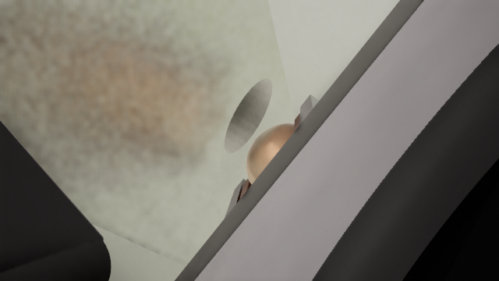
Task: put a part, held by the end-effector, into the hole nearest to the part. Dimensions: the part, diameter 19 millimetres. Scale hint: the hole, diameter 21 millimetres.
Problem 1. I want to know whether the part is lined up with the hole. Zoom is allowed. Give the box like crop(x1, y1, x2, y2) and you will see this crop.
crop(120, 50, 310, 240)
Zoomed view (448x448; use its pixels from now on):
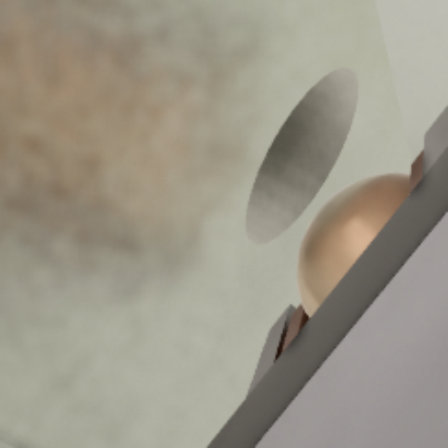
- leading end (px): (327,207)
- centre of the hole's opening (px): (303,157)
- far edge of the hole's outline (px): (329,173)
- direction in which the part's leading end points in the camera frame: [-0.68, -0.66, 0.31]
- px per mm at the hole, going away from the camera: 3.1
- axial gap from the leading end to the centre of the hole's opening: 7.1 mm
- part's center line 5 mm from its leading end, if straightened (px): (370,231)
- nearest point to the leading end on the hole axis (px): (360,189)
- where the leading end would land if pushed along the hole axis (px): (269,173)
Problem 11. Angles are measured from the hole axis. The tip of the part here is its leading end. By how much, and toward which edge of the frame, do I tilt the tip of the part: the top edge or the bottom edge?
13° toward the bottom edge
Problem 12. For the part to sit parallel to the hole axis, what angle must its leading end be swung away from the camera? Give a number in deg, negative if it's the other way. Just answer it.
-1
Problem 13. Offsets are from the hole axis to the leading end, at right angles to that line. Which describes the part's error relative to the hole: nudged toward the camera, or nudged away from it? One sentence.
It's nudged toward the camera.
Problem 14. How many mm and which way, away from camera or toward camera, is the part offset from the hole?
6.9 mm toward the camera.
